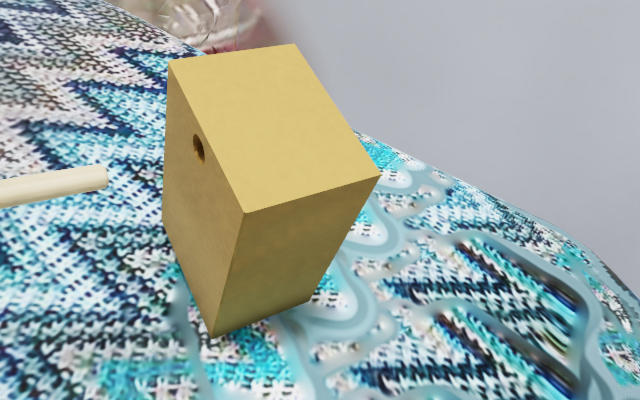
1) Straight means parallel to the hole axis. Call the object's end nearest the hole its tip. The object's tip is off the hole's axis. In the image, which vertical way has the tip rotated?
Down
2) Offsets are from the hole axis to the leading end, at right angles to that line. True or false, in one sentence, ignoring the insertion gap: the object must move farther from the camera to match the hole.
True, it must move farther from the camera.
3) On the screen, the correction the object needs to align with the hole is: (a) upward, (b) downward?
(a) upward
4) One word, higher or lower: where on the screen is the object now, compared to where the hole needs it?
lower
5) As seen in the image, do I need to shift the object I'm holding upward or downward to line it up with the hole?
upward
